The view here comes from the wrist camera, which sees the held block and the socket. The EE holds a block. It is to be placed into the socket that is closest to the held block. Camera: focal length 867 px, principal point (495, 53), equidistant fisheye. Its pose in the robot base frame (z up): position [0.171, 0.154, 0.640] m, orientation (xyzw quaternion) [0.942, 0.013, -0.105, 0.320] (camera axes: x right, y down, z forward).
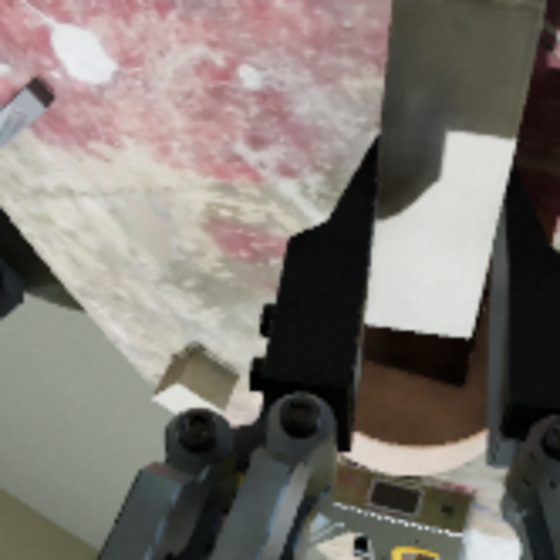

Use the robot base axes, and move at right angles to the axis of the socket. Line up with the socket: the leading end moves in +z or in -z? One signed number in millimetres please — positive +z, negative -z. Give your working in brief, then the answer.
Move right ≈ -0.4 mm, along [0.97, -0.20, -0.13]
Move away from the camera ≈ -4.5 mm, along [-0.08, 0.24, -0.97]
z: -0.4 × -0.13 + -4.5 × -0.97 = 4.4 mm
So: 4.4
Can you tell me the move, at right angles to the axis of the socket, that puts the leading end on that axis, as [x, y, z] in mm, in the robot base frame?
[0.0, -1.0, 4.4]
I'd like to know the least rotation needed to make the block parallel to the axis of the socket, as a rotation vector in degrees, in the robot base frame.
[15, -3, -3]
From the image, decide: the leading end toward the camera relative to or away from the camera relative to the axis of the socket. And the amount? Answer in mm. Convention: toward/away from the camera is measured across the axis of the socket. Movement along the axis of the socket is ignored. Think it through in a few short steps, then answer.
Leading end at (422, 296), socket at (416, 321)
Gap along the axis ≈ 4.1 mm
Pushed straight in, it lands at (421, 303)
Its miss has a component of 18.8 px away from the camera
Scale that way ≈ 4.21 px/mm
Offset = 18.8 / 4.21 = 4.5 mm
So: 4.5 mm away
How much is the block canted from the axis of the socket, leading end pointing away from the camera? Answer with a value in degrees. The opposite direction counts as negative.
-16
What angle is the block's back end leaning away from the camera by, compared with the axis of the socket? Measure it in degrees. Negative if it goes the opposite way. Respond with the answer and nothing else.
16
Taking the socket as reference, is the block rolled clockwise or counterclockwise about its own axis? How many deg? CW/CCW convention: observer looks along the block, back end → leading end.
9° counterclockwise
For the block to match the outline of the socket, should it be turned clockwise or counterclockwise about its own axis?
clockwise
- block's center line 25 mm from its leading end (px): (433, 220)
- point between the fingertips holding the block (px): (441, 149)
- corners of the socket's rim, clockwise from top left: (373, 257), (489, 291), (462, 388), (340, 352)
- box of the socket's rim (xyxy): [340, 257, 489, 388]
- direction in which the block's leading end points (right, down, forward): [-0.15, 0.79, 0.59]
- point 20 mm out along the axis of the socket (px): (421, 288)
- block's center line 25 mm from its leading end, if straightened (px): (430, 250)
